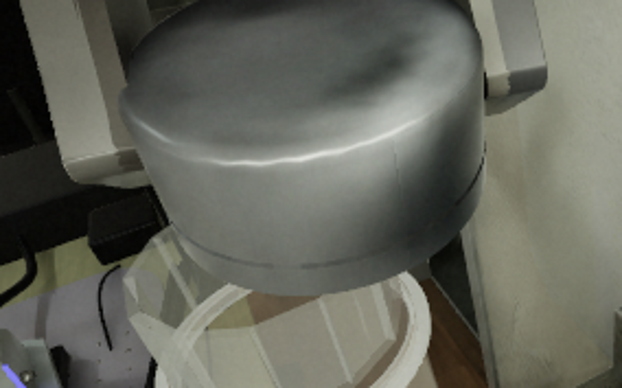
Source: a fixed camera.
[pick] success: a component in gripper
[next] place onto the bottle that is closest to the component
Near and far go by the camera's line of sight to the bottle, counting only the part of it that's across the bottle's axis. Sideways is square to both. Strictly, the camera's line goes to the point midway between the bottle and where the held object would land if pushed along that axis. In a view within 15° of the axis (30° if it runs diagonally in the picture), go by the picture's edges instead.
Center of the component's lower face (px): [333, 179]
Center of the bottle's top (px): [254, 246]
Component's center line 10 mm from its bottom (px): [319, 110]
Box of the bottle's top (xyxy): [121, 178, 380, 339]
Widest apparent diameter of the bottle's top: 272 px
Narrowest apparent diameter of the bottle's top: 140 px
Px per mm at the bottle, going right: 8.2
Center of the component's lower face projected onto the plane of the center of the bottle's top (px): [345, 217]
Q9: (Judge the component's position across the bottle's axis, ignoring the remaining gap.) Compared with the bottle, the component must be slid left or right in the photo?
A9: Left
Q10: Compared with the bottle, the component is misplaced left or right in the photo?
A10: Right
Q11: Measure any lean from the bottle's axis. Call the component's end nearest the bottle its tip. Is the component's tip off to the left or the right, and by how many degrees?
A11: The left, 3.4°
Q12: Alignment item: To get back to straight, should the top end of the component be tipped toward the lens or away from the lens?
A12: The top end should be tipped 10.8° away from the lens.
